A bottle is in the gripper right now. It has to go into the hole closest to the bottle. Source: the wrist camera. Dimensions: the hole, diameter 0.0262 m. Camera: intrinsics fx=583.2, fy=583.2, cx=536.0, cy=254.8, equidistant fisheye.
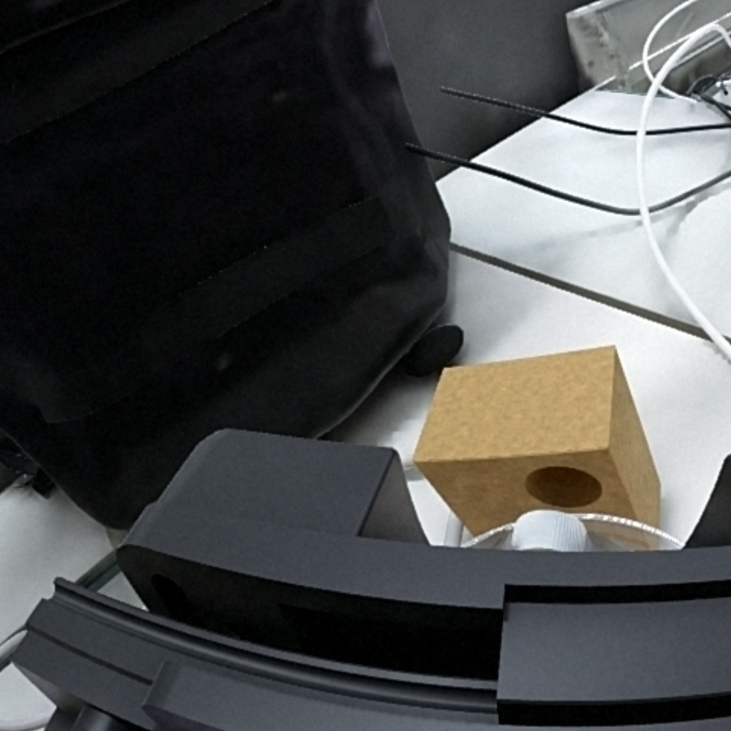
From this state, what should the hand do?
Swing the bottle's tail end 6° away from the camera, pivoting on its leading end. Move the bottle 2.1 mm right and 13.4 mm away from the camera. Then guide it straight in.
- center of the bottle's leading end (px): [550, 529]
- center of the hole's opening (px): [563, 488]
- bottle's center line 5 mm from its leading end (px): [548, 543]
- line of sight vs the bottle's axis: 56°
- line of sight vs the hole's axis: 58°
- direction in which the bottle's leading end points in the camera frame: [0.12, -0.48, 0.87]
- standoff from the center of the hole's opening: 23.4 mm
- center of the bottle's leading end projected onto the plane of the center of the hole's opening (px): [560, 465]
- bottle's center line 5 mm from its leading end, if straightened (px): [548, 543]
